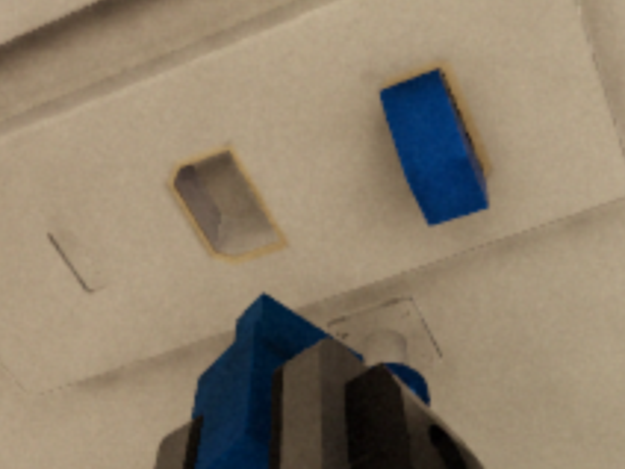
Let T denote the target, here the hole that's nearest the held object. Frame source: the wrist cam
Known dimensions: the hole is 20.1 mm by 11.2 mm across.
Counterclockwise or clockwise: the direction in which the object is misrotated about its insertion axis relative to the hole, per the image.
counterclockwise
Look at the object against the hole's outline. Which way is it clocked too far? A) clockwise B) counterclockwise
B
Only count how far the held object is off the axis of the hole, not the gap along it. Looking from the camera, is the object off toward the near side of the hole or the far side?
Near side
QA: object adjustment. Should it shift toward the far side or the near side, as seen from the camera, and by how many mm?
Far side, 3.3 mm
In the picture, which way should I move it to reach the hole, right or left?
left
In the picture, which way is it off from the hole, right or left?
right
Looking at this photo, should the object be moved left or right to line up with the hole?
It should be moved left.
